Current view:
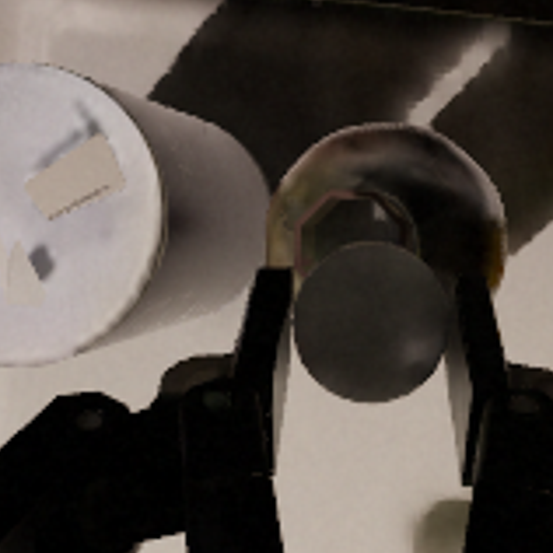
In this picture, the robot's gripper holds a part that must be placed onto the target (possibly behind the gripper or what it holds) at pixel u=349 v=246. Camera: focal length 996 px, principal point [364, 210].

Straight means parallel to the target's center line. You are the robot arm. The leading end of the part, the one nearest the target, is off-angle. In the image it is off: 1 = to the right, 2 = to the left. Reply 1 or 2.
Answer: 2

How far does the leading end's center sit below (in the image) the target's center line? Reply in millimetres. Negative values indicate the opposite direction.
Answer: +14.0

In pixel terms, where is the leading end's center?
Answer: [369, 315]

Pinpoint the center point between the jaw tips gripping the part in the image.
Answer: [371, 308]

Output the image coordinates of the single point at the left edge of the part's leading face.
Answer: [294, 315]

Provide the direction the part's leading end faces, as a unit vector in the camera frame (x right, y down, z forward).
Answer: [-0.03, 0.02, 1.00]

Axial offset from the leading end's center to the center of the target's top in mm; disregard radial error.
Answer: Unclear when looking along the axis: roughly 0 to 18 mm. A side view would help.

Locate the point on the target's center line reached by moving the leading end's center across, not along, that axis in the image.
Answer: [345, 247]

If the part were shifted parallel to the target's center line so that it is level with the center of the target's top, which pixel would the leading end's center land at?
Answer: [373, 313]
